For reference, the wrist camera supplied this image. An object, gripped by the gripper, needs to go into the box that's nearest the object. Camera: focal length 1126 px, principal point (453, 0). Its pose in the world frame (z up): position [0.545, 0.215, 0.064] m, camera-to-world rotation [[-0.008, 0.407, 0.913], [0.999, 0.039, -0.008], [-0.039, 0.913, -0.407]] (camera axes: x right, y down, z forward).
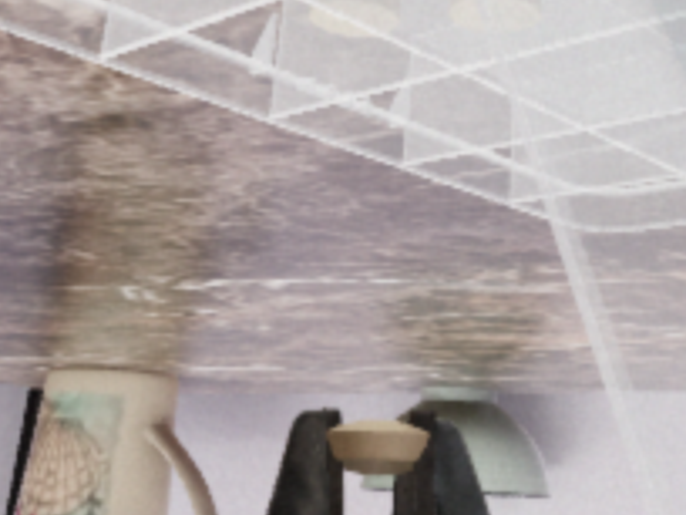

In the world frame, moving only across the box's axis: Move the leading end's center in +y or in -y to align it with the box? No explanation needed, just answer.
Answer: +y

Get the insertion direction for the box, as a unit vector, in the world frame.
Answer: [0.00, 0.00, -1.00]

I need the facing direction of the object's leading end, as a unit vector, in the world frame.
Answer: [0.00, -0.02, -1.00]

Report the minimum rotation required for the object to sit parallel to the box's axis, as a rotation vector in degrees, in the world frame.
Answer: [1, 0, 0]

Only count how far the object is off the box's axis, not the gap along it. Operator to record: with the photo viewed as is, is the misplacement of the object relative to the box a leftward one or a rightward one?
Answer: Leftward

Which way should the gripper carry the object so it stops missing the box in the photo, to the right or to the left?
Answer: It should carry it to the right.
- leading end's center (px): (378, 419)
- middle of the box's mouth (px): (427, 124)
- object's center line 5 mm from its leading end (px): (376, 468)
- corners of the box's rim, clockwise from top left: (274, 119), (458, 72), (581, 129), (402, 164)
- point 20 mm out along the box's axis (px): (419, 286)
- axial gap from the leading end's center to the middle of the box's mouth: 35.1 mm
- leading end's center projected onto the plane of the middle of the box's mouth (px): (397, 116)
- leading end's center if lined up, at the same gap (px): (412, 422)
